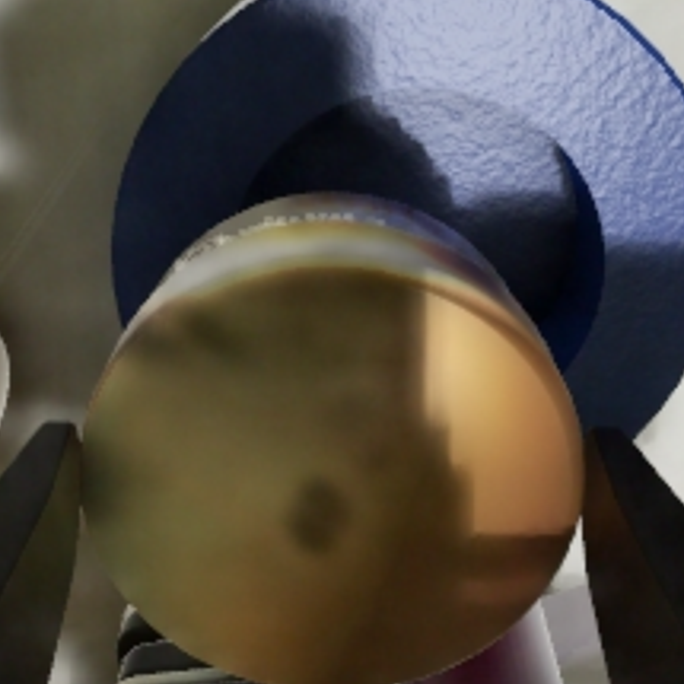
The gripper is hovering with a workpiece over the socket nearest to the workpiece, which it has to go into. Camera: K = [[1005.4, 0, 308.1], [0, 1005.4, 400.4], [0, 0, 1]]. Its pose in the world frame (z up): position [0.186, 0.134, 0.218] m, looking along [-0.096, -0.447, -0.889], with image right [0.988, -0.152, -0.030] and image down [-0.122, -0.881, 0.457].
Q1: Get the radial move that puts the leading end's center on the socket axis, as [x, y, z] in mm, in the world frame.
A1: [16.7, 7.5, 0.0]
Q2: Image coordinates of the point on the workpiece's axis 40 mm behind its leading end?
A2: x=329, y=505
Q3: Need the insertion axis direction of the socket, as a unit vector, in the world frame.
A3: [0.00, 0.00, -1.00]
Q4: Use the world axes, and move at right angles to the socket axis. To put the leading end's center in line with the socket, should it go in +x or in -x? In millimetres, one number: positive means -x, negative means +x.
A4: -16.7
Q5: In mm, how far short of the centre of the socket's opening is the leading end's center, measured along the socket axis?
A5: 24.8 mm
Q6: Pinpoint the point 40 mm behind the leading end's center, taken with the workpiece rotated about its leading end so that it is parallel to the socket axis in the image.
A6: x=328, y=513
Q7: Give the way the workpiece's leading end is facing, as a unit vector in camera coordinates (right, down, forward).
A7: [0.02, -0.43, 0.90]
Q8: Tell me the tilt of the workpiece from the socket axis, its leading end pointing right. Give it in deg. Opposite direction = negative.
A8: 0
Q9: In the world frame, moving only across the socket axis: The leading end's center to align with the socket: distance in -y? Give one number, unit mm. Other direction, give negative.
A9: -7.5
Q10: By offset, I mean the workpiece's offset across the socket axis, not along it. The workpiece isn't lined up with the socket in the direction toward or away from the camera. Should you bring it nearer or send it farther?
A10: Nearer
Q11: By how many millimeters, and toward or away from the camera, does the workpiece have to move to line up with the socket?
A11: 8.5 mm toward the camera.
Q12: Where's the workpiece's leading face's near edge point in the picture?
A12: x=313, y=190
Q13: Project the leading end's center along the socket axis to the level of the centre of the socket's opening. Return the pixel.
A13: x=332, y=328
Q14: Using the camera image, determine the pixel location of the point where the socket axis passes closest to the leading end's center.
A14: x=422, y=333
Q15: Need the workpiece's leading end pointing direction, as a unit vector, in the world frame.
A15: [-0.01, -0.03, -1.00]
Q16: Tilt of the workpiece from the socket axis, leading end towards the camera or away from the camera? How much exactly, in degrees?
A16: away, 2 degrees
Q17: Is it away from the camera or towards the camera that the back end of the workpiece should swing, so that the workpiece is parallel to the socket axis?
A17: away
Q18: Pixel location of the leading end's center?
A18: x=331, y=385
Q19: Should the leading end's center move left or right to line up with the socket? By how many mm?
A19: right, 16.3 mm
